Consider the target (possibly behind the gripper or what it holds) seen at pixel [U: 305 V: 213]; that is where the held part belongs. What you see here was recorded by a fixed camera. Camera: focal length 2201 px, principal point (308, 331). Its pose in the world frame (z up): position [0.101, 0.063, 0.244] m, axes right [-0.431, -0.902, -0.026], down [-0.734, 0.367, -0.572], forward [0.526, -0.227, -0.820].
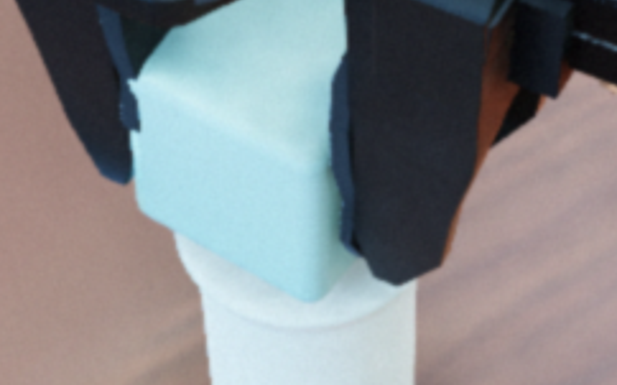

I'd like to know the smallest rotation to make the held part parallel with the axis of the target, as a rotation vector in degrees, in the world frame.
[-1, 0, 0]
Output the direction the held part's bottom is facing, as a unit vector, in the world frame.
[0.00, 0.02, -1.00]
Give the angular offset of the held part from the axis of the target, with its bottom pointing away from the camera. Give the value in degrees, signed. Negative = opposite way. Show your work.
Bottom at (287, 192)
20 mm back along its center line: (283, 70)
If it were straight, that would be at (280, 72)
The difference has a component of 1.8 px farther from the camera
At about 7.21 px/mm, that's 1.8 / 7.21 = 0.2 mm
Its upper end leans asin(0.2 / 20) = 1° that way, so its bottom points closer to the camera
=> -1
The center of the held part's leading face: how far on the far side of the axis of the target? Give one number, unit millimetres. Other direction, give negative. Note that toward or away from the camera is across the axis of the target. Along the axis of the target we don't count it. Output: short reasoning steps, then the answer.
Bottom at (287, 192), target at (305, 213)
Gap along the axis ≈ 1.9 mm
Pushed straight on, it lands at (287, 202)
Its miss has a component of 11.2 px farther from the camera
Scale that way ≈ 7.02 px/mm
Offset = 11.2 / 7.02 = 1.6 mm
=> 1.6
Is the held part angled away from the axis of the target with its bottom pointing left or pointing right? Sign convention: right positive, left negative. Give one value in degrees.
-1
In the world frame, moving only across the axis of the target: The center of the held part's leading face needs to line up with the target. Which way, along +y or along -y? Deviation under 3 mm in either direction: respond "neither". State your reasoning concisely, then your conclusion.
Move right ≈ 1.9 mm, along [-0.39, -0.92, 0.00]
Move farther from the camera ≈ -1.6 mm, along [0.92, -0.39, 0.00]
y: 1.9 × -0.92 + -1.6 × -0.39 = -1.1 mm
=> neither
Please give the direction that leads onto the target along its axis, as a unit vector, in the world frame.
[0.00, 0.00, -1.00]
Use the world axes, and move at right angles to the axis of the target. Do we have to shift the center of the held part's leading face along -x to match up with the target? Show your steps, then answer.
Move right ≈ 1.9 mm, along [-0.39, -0.92, 0.00]
Move farther from the camera ≈ -1.6 mm, along [0.92, -0.39, 0.00]
x: 1.9 × -0.39 + -1.6 × 0.92 = -2.2 mm
=> Yes
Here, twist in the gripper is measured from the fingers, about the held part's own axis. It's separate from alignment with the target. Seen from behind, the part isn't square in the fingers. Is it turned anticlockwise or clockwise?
clockwise
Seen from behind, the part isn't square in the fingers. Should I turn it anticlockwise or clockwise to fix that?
anticlockwise
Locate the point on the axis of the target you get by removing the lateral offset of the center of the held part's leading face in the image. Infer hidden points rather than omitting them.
(304, 202)
